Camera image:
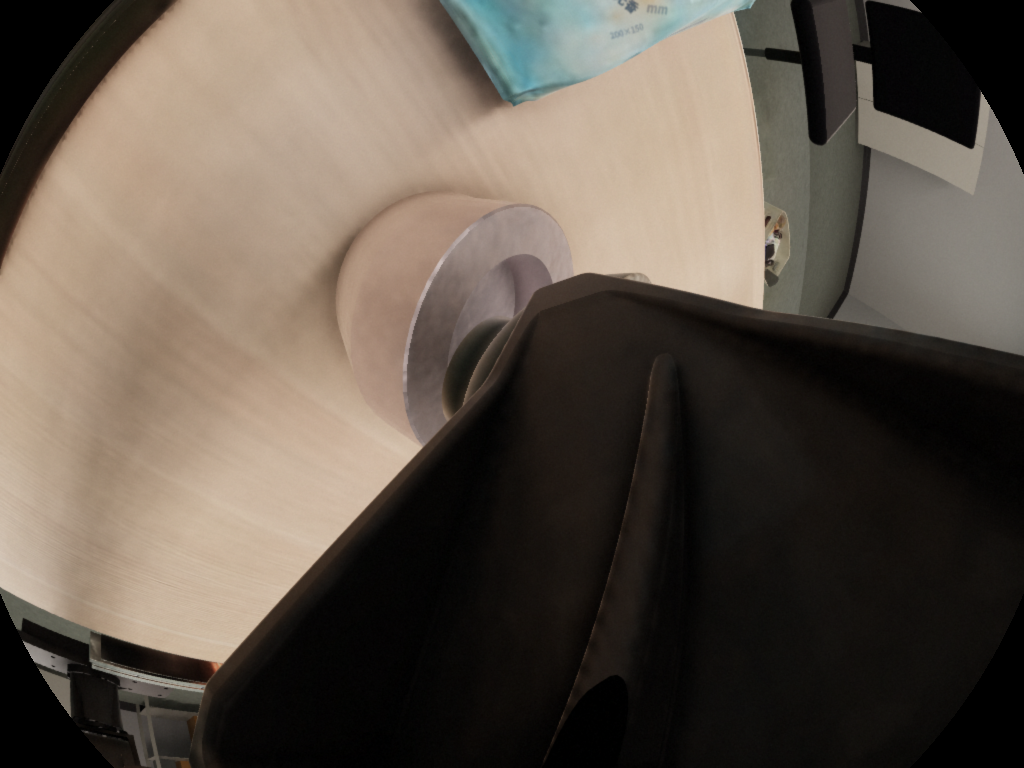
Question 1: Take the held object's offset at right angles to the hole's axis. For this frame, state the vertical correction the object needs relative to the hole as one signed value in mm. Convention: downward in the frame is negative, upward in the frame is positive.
+13.0 mm

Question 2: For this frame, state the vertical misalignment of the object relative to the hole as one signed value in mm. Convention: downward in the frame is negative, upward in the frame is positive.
-13.0 mm

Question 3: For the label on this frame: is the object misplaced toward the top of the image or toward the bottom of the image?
Bottom

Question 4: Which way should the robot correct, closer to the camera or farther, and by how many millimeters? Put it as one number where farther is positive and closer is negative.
+32.7 mm

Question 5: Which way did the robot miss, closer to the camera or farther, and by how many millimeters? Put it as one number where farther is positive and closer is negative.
-32.7 mm
